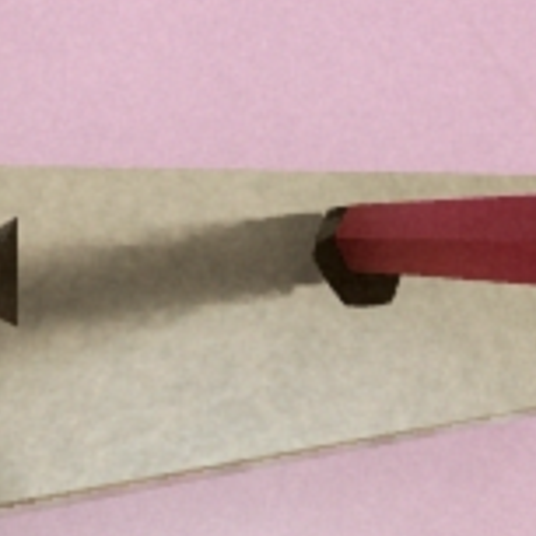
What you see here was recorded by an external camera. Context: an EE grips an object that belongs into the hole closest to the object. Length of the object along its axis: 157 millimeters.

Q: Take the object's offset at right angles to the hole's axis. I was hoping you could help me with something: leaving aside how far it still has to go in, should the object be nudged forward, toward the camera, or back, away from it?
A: forward

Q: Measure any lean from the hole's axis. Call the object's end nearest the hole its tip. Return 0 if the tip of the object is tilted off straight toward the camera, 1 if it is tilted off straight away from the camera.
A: 1

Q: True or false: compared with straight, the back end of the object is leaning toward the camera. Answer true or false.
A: true

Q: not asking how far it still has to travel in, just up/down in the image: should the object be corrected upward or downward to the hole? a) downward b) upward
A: a

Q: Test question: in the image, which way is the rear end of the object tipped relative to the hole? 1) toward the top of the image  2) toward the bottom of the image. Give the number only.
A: 2
